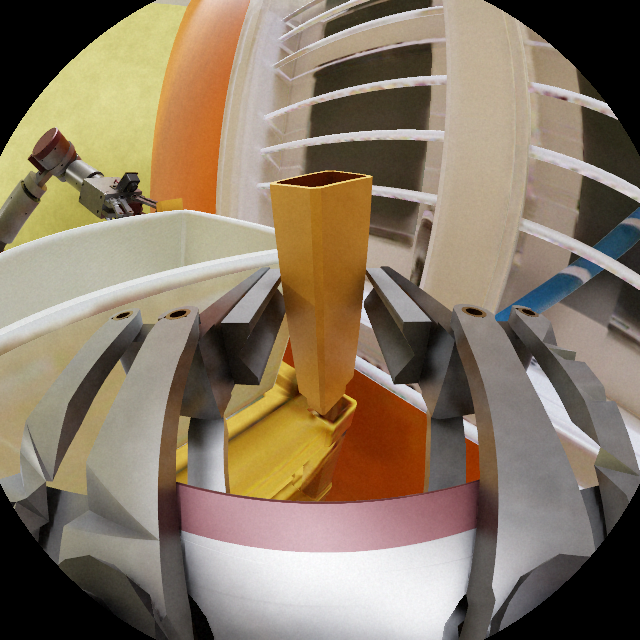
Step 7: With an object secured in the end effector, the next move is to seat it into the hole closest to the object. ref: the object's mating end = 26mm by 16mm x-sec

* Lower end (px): [326, 397]
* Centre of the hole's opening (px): [332, 406]
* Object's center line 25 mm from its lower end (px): [326, 378]
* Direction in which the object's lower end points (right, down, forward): [0.02, 0.74, 0.67]
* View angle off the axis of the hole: 44.1°
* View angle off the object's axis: 29.7°
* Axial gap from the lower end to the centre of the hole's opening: 16.3 mm
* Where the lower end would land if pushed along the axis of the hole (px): [324, 412]
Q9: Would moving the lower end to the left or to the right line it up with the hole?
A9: Right
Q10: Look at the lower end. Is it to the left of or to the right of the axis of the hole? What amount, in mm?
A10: 5.4 mm left
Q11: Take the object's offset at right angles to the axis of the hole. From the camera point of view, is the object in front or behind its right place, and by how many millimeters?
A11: In front, 8.2 mm
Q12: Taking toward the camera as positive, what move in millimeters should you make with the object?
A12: -8.2 mm
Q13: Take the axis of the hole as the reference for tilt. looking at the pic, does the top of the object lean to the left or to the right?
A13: left
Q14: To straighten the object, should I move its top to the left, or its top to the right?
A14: Top to the right
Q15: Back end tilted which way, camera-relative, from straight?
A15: Toward the camera.
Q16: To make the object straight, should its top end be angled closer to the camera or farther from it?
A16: It should be angled farther from the camera.
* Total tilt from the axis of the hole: 17.2°
